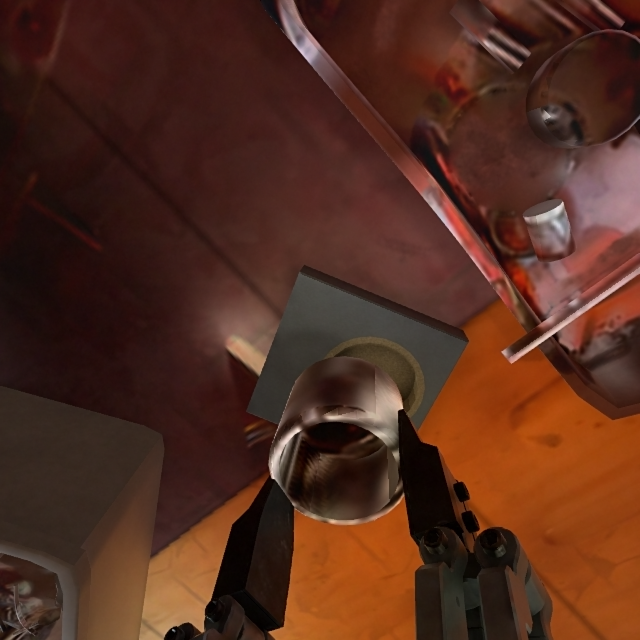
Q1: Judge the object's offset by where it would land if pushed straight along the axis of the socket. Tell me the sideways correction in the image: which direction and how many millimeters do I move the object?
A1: Right, 12 mm
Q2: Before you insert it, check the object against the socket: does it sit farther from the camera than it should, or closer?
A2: Closer
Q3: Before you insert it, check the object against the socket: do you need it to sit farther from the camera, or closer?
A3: Farther
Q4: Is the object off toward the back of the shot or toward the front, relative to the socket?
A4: Toward the front
